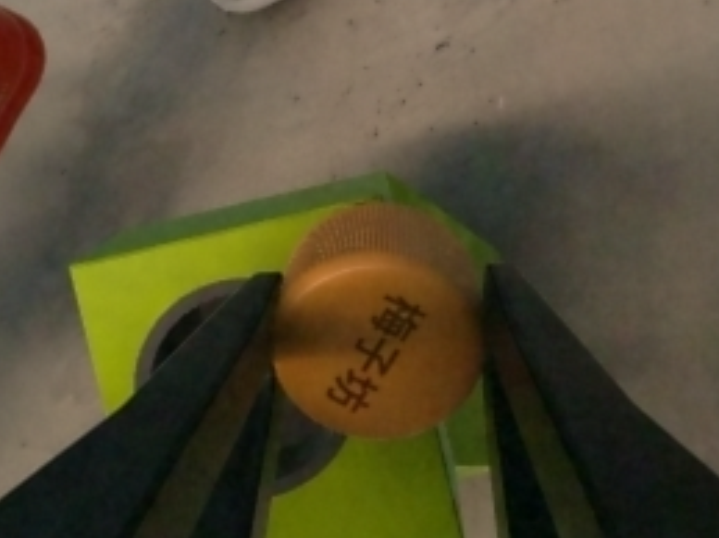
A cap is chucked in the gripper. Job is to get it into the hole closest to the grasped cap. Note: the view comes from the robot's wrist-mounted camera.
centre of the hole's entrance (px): (245, 389)
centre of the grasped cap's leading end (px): (381, 289)
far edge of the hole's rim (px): (218, 480)
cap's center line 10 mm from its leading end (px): (378, 330)
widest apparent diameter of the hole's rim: 194 px
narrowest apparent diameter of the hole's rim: 189 px
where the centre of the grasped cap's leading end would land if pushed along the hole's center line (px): (382, 272)
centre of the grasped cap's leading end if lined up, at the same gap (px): (234, 414)
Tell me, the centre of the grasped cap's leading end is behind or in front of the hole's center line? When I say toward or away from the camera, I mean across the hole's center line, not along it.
in front
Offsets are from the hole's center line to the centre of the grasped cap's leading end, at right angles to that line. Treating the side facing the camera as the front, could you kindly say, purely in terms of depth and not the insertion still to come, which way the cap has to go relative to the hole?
Toward the back
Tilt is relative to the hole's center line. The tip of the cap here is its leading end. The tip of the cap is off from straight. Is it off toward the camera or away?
toward
